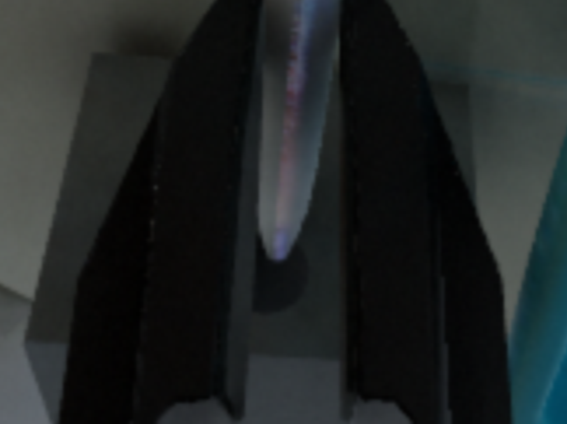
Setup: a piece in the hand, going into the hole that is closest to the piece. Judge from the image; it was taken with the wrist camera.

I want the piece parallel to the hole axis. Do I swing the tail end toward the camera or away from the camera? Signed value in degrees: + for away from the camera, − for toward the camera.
-3
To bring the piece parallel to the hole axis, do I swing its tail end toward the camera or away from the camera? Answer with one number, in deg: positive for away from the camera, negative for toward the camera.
-3
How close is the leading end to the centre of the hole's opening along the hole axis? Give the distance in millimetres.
2.2 mm
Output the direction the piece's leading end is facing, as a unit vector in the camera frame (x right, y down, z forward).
[-0.11, 0.70, 0.71]
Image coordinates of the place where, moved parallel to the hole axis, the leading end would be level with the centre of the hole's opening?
x=276, y=258
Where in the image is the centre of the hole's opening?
x=266, y=271
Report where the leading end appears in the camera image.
x=277, y=252
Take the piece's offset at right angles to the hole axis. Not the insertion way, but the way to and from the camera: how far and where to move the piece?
2.7 mm closer to the camera
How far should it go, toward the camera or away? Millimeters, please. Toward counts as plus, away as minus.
+2.7 mm
